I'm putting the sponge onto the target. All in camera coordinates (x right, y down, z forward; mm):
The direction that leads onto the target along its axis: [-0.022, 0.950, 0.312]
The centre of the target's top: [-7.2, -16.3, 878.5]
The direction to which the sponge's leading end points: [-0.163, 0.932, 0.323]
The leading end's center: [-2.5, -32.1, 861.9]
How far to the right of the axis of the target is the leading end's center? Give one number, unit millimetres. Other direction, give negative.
4
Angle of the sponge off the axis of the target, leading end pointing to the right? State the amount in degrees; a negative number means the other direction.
-8
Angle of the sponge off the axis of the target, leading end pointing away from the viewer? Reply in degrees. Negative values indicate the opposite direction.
1
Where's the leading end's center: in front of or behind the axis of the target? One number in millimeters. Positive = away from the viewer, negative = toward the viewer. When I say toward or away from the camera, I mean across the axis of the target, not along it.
-11
